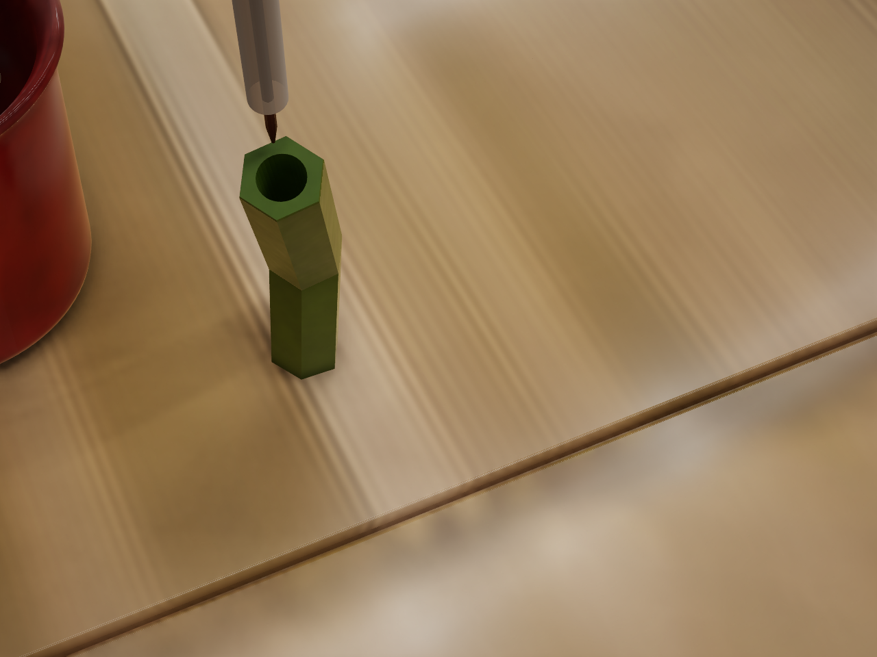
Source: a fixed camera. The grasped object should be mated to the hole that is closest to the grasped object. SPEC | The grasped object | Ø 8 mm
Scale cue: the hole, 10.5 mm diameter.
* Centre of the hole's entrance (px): (281, 177)
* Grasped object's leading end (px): (273, 141)
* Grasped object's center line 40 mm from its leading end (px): (258, 20)
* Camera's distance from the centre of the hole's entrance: 27.4 cm
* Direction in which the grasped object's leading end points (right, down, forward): [-0.05, 0.40, 0.91]
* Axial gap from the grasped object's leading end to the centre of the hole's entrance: 2.6 mm

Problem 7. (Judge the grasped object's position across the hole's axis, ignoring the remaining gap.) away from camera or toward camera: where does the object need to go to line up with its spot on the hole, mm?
toward camera, 6.9 mm

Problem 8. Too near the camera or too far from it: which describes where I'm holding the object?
Too far from it.

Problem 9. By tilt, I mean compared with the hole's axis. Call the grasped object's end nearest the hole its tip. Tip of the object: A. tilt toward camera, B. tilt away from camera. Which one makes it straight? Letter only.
B

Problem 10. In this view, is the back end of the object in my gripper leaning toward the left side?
No

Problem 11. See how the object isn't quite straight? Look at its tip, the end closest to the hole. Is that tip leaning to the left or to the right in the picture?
Left
